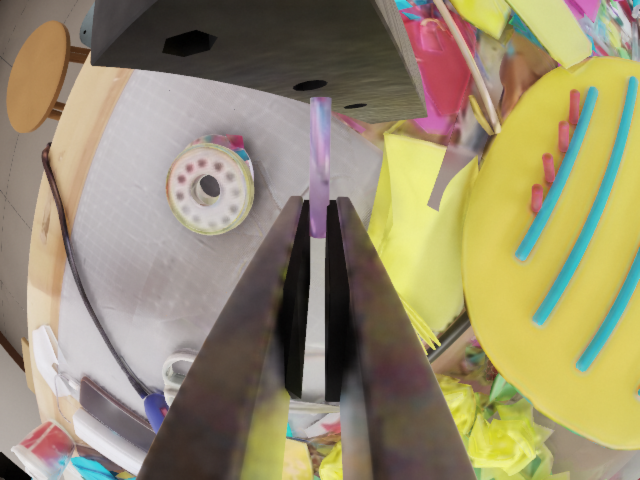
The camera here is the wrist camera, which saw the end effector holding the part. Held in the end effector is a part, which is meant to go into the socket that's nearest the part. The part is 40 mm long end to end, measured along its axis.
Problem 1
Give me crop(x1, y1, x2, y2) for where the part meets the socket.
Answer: crop(240, 50, 390, 200)
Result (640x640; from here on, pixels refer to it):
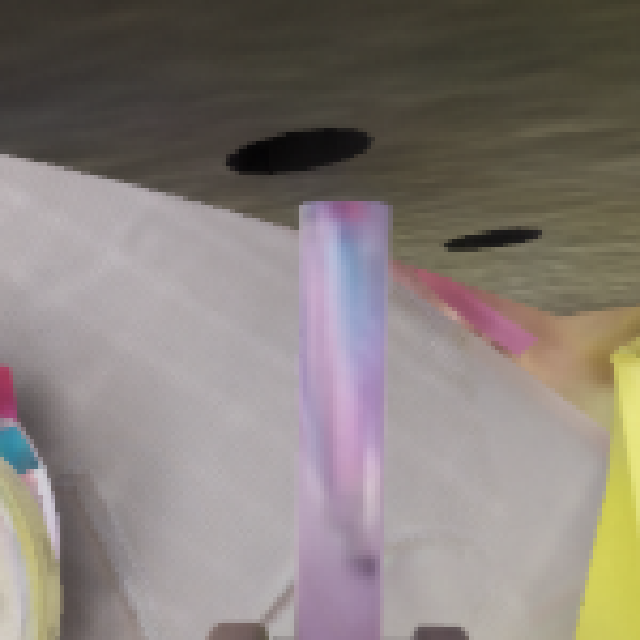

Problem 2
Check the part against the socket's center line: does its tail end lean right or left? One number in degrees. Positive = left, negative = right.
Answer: 9

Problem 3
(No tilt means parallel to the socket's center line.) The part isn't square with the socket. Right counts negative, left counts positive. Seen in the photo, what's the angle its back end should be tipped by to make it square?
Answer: -9°

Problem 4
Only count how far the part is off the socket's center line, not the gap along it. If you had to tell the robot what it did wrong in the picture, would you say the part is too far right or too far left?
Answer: I'd say it's too far right.

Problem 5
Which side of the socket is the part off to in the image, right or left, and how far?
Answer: Right, 2.4 mm

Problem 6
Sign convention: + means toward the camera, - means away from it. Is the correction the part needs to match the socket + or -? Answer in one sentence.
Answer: The correction is +.
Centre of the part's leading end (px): (344, 204)
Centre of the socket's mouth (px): (299, 152)
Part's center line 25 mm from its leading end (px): (339, 574)
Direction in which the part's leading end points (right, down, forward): [0.01, -0.94, -0.34]
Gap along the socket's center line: 2.8 mm
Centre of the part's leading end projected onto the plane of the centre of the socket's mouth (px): (338, 164)
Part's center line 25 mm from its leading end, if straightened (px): (398, 574)
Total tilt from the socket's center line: 10°
